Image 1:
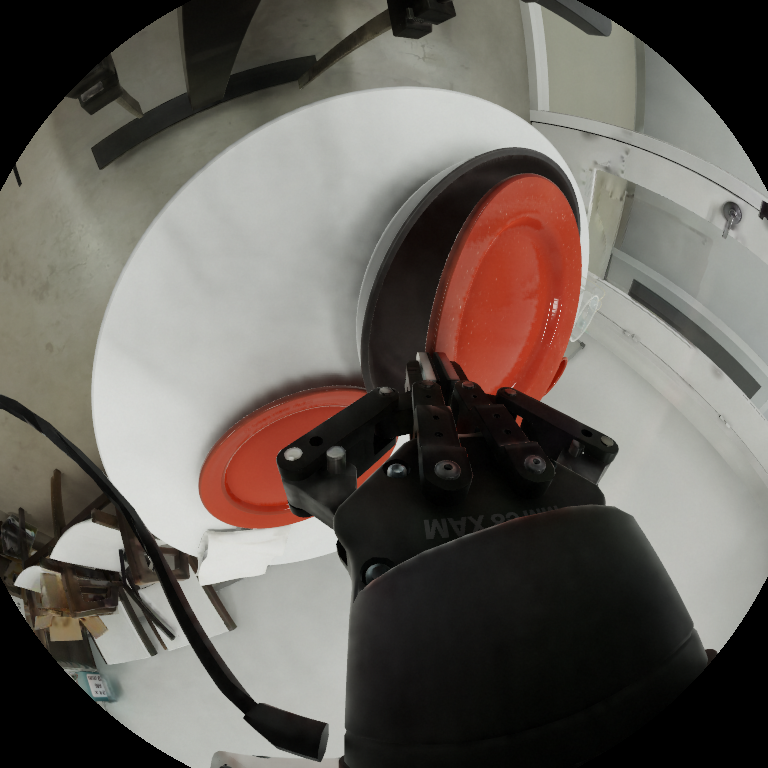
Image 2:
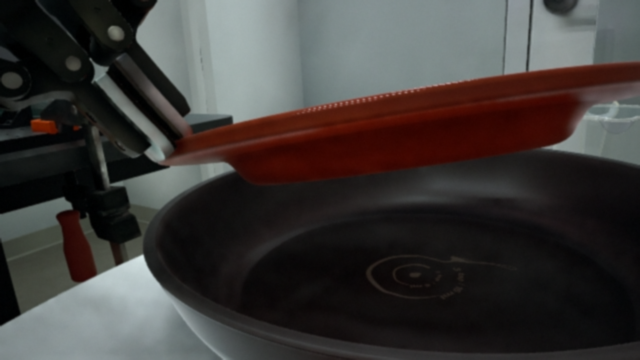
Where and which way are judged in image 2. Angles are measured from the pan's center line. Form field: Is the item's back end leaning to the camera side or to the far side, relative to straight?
The back end leans 11° to the far side.
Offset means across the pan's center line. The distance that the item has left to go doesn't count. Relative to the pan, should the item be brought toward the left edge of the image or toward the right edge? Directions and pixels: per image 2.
It should be brought toward the right edge.
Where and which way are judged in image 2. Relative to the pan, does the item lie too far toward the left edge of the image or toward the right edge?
It lies too far toward the left edge.
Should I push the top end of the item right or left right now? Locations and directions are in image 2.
Right
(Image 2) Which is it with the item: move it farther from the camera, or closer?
Move it farther from the camera, 8.7 mm.
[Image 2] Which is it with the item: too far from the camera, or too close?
Too close to the camera, 8.7 mm.
